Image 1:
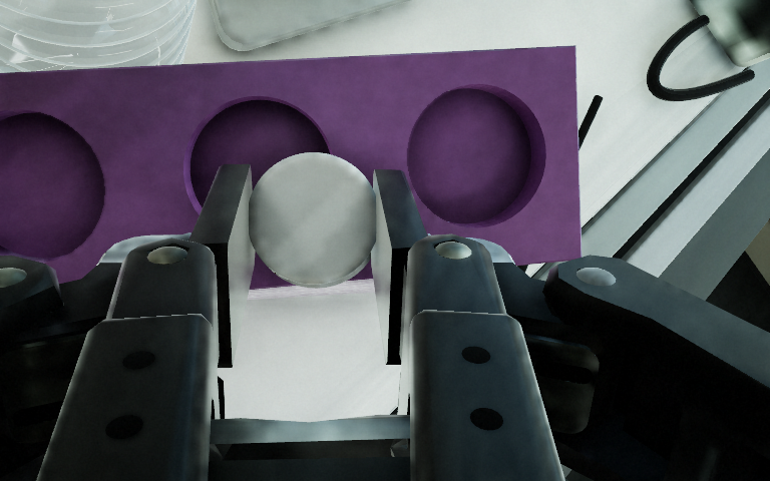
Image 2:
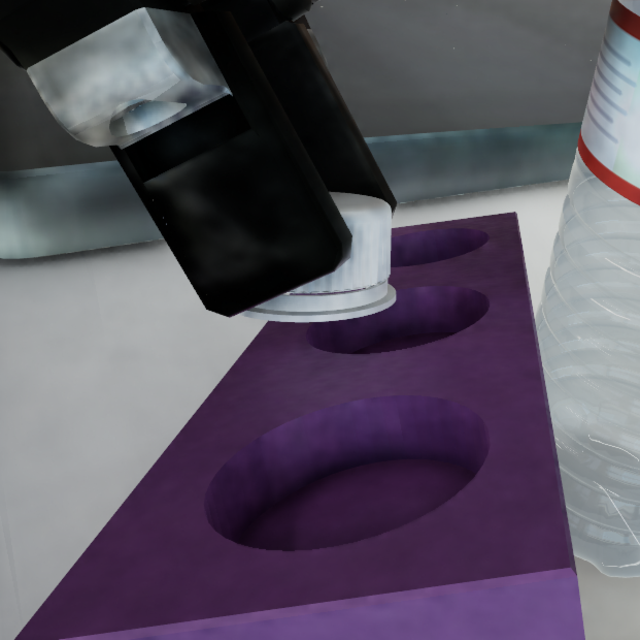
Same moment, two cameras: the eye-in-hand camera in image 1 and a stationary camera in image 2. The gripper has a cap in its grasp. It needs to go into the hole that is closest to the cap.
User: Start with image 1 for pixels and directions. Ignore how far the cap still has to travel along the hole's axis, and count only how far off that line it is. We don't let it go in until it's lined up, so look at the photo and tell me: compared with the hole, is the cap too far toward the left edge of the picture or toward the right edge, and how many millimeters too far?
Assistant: Toward the right edge, 12.0 mm
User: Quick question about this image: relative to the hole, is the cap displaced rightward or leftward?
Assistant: It's displaced rightward.
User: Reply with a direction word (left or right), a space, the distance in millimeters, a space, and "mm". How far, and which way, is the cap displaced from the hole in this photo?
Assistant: right 12.0 mm
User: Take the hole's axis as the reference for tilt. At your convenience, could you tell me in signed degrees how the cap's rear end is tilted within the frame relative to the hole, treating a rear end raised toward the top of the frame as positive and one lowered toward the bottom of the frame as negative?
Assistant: +10°
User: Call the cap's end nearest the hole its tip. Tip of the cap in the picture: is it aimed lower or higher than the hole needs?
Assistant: lower
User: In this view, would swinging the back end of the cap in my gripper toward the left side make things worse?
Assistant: Yes
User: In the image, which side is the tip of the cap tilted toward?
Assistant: Right
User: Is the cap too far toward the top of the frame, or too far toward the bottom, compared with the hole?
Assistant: Too far toward the bottom
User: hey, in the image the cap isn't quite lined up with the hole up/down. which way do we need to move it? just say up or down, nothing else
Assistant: up
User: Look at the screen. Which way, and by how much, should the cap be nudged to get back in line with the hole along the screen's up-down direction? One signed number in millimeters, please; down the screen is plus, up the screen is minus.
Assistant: -10.9 mm
